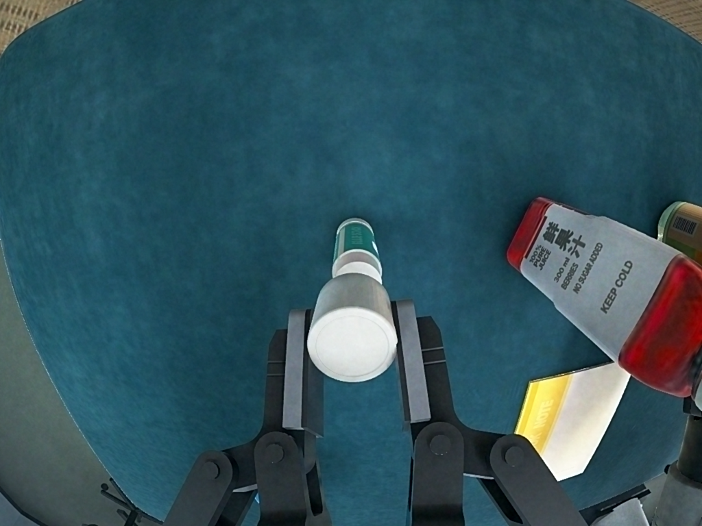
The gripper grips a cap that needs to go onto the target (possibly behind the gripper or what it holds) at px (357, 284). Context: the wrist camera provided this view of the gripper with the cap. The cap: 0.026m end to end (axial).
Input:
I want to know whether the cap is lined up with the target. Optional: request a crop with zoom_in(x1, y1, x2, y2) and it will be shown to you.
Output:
zoom_in(280, 190, 470, 380)
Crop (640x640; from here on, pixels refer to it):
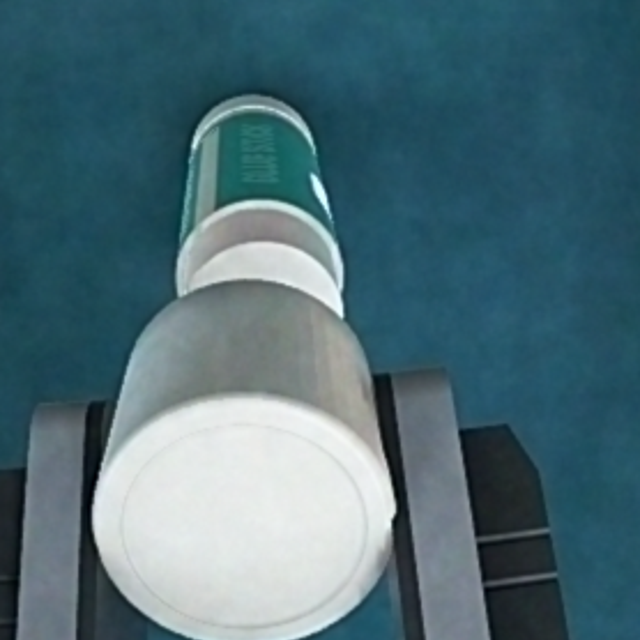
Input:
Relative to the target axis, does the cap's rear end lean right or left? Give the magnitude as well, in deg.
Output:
1.1° left
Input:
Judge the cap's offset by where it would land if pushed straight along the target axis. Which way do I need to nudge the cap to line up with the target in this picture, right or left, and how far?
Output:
Right, 1.8 mm
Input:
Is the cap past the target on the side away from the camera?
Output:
No
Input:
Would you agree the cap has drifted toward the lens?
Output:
Yes
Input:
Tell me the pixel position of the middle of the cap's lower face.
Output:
(248, 393)
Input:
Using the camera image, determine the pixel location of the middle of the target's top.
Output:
(261, 318)
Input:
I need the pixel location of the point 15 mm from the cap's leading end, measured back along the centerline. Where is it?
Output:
(245, 466)
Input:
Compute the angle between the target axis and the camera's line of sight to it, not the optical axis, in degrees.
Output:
23.5
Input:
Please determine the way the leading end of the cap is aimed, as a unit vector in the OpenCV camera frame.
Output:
[0.02, -0.32, 0.95]
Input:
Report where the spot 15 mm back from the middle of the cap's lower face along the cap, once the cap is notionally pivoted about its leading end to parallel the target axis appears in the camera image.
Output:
(249, 468)
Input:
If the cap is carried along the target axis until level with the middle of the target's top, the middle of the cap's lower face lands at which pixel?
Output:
(246, 265)
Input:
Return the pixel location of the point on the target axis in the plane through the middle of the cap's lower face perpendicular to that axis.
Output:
(267, 457)
